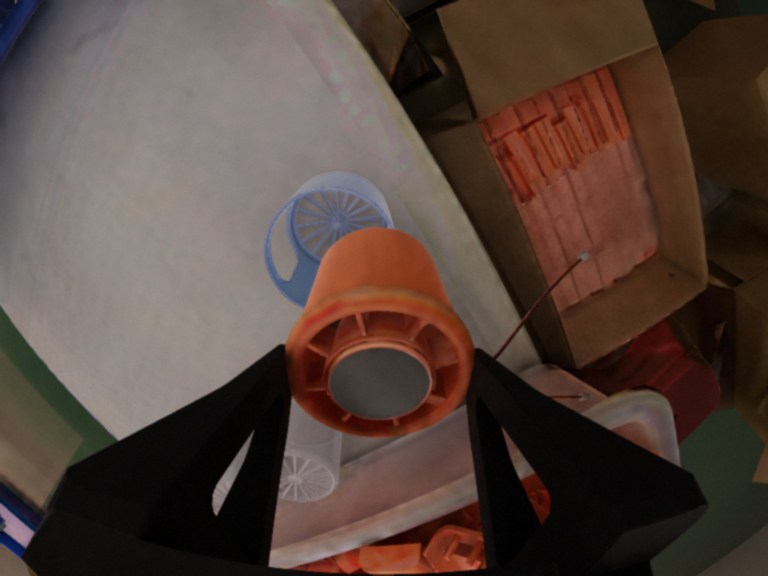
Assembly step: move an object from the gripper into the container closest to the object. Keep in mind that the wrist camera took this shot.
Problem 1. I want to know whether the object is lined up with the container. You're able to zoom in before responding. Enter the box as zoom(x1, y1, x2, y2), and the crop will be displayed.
zoom(230, 100, 550, 420)
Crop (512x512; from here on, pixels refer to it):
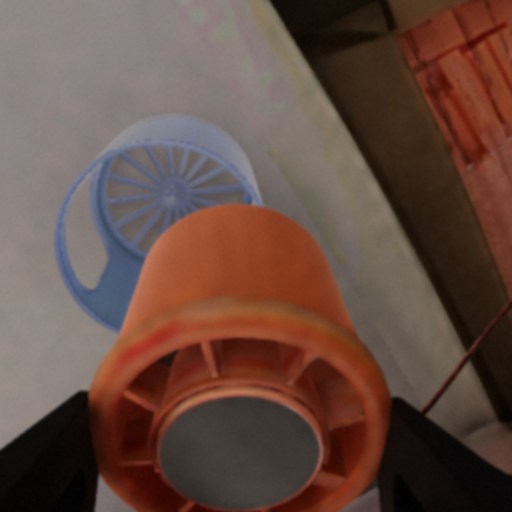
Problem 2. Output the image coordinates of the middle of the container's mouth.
x=160, y=248
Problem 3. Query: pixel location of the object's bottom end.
x=236, y=293
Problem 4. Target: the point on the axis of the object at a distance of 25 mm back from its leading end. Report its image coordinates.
x=237, y=349
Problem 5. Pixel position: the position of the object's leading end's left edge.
x=139, y=286
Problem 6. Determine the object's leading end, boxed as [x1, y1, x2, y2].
[140, 203, 332, 370]
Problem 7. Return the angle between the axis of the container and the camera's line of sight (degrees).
21
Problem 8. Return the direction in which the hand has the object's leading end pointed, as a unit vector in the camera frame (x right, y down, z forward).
[-0.02, -0.51, 0.86]
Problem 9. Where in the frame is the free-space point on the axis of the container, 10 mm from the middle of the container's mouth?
x=157, y=262
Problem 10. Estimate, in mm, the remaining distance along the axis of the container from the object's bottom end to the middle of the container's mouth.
4.4 mm
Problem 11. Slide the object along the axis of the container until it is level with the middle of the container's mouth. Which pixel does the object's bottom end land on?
x=235, y=286
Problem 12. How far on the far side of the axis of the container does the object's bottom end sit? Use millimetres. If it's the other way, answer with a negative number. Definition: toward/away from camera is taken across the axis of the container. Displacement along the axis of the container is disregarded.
9.1
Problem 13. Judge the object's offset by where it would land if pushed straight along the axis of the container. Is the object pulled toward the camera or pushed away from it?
pushed
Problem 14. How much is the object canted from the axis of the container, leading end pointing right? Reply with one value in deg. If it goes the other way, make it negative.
1
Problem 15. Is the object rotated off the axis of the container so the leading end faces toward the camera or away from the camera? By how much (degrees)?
6 deg toward
